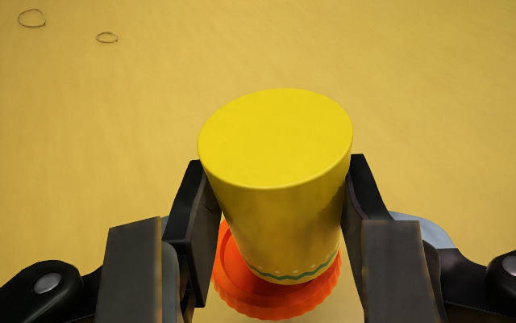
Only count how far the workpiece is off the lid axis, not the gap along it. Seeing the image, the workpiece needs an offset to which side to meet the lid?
The left

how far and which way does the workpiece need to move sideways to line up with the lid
6.0 mm left

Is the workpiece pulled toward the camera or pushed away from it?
pulled

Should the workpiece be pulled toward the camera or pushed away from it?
pushed

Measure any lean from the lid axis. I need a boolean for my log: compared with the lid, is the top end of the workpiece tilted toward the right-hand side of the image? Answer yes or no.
no

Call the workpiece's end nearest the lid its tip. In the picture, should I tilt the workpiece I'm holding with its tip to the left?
Yes

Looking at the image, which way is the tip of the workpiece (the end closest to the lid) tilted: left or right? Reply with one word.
right
